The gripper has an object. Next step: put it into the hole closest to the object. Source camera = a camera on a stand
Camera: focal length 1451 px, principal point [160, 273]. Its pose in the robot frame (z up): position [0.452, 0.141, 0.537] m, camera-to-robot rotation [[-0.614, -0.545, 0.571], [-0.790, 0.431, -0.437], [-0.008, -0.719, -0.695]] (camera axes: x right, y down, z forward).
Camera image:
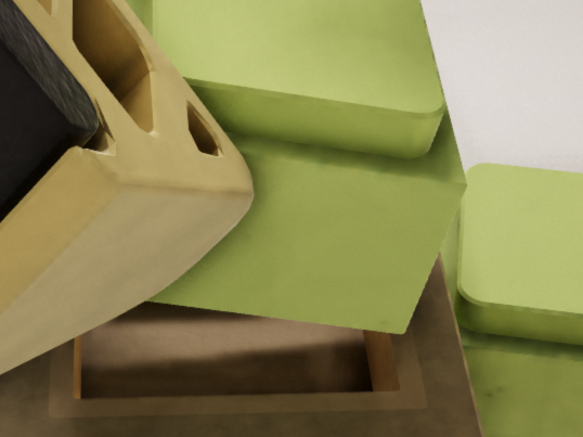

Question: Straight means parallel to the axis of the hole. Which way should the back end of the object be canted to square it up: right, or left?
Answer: It should be canted left.
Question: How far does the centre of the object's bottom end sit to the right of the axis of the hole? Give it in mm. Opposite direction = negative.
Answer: +0.7
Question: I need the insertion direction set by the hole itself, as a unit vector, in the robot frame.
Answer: [0.00, 0.00, -1.00]
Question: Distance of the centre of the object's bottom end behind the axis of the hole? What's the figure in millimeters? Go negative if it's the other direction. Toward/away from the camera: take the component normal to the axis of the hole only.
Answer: +1.8
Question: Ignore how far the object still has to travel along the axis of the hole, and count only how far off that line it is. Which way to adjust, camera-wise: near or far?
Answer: Near.
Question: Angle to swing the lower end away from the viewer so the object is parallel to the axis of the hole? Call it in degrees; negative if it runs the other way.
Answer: +2
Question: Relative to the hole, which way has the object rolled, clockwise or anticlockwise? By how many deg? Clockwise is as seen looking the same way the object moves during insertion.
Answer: clockwise, 1°
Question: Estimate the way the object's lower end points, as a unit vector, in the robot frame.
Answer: [0.10, 0.16, -0.98]
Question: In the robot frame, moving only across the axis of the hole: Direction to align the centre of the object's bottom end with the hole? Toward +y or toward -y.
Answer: +y
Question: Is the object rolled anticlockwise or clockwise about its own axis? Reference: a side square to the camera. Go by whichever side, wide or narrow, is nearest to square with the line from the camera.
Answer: anticlockwise
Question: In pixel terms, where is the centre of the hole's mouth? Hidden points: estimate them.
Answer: [227, 280]
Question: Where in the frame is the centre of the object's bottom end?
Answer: [237, 207]
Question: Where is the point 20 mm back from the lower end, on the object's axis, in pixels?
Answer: [283, 47]
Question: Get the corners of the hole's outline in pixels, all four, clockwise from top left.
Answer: [77, 184], [359, 178], [400, 390], [72, 398]
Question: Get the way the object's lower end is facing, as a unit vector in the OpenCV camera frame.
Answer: [-0.18, 0.72, 0.67]
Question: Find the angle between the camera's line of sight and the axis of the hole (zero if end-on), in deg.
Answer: 46°
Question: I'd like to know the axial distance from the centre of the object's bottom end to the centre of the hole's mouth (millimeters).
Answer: 8.8 mm
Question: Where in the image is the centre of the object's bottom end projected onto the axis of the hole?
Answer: [229, 218]
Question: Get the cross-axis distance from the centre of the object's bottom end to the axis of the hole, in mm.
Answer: 2.0 mm
